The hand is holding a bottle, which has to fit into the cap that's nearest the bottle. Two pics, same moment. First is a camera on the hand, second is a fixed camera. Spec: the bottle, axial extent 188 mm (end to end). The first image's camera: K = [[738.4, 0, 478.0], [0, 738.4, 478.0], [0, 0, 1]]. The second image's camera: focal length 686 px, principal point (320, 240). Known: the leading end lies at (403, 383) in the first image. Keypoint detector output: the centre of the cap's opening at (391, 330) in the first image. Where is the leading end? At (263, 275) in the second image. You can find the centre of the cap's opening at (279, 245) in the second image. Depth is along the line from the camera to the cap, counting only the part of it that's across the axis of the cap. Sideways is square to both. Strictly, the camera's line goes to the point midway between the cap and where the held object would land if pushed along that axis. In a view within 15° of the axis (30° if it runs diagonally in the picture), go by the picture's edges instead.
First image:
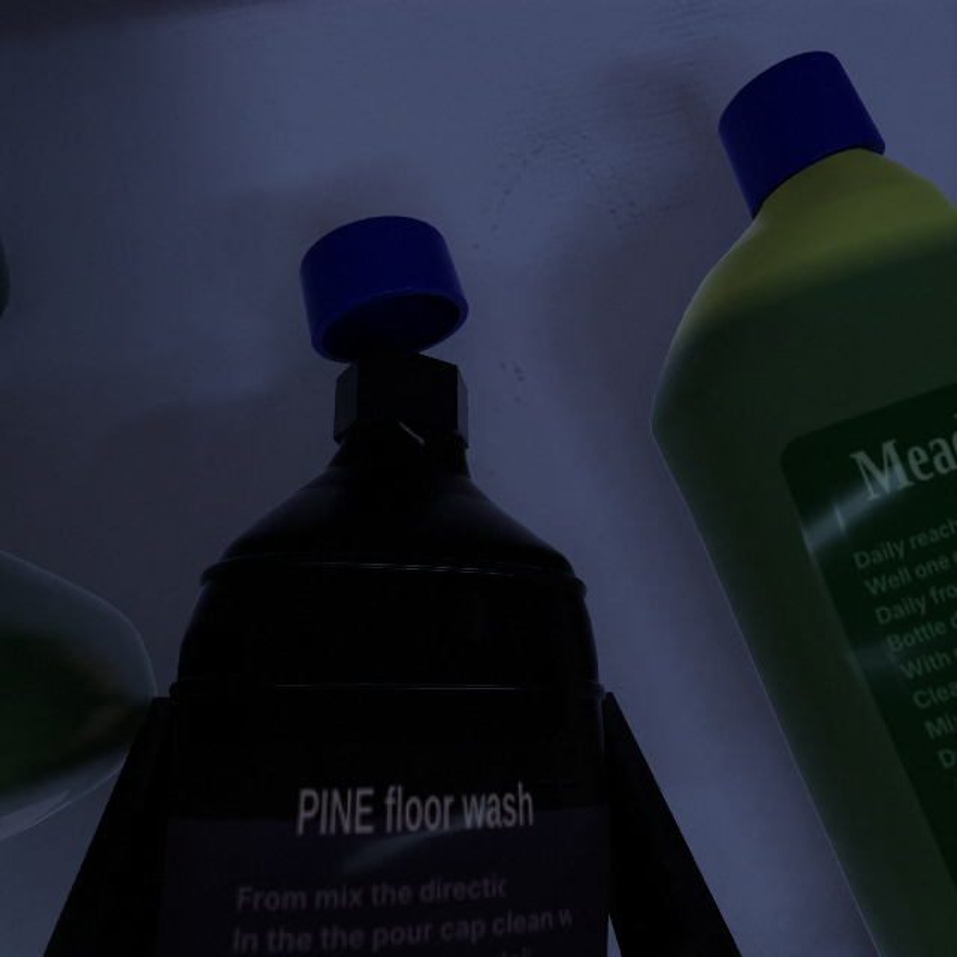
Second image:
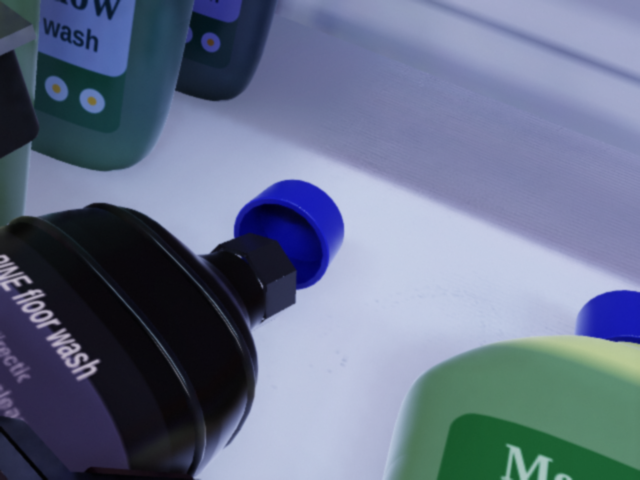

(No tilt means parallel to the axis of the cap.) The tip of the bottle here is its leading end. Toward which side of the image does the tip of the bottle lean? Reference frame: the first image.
Right

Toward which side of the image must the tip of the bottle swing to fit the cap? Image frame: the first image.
Left

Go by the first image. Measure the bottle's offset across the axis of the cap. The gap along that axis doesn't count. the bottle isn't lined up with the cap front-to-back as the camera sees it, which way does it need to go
forward, toward the camera

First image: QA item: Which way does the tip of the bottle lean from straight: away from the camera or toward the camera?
The tip leans 9° away from the camera.

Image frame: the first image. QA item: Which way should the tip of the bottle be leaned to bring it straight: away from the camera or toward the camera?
The tip should be leaned 9° toward the camera.
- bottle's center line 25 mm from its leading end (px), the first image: (400, 496)
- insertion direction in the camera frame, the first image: [-0.26, -0.94, 0.20]
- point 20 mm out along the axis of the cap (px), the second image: (249, 278)
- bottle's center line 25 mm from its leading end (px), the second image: (203, 302)
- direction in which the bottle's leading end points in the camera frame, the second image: [0.59, -0.26, 0.77]
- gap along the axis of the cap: 10 mm
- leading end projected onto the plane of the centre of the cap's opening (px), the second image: (276, 260)
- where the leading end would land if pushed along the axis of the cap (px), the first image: (392, 341)
